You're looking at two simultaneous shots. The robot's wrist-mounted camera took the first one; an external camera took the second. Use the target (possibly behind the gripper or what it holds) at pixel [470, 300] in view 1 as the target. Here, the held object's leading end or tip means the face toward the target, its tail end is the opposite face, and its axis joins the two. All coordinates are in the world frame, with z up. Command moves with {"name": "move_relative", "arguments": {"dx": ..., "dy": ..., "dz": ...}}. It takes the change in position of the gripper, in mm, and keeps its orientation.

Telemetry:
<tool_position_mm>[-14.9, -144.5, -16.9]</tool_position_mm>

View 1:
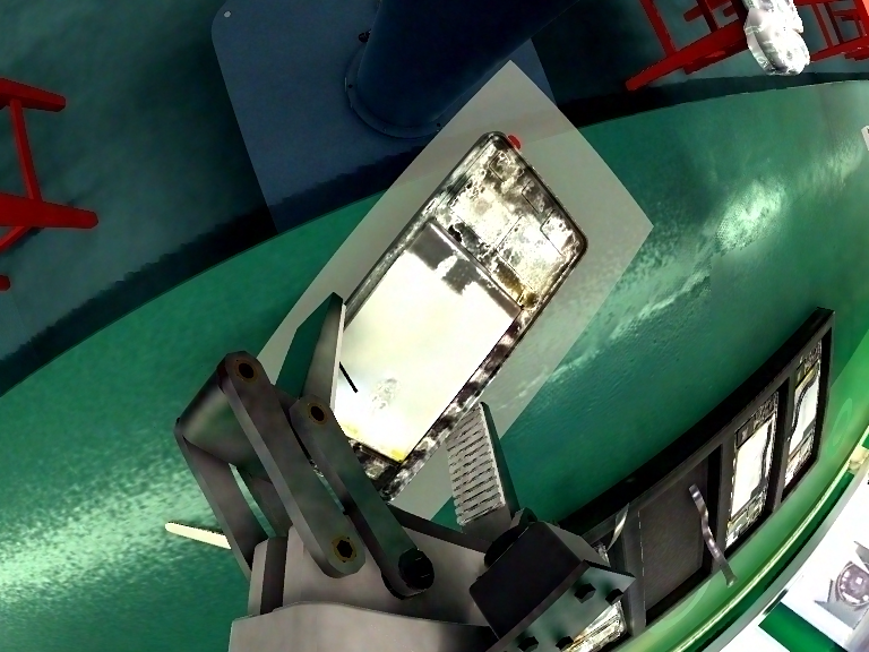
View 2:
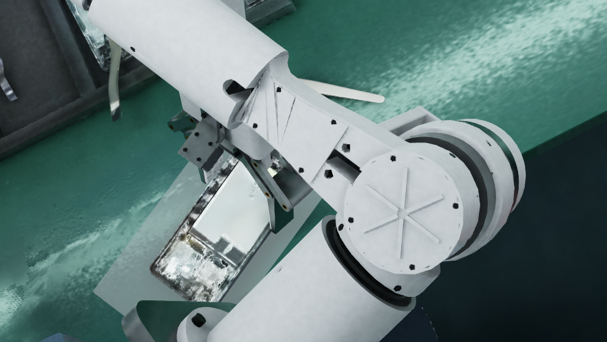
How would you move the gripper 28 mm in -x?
{"name": "move_relative", "arguments": {"dx": -28.0, "dy": 0.0, "dz": 0.0}}
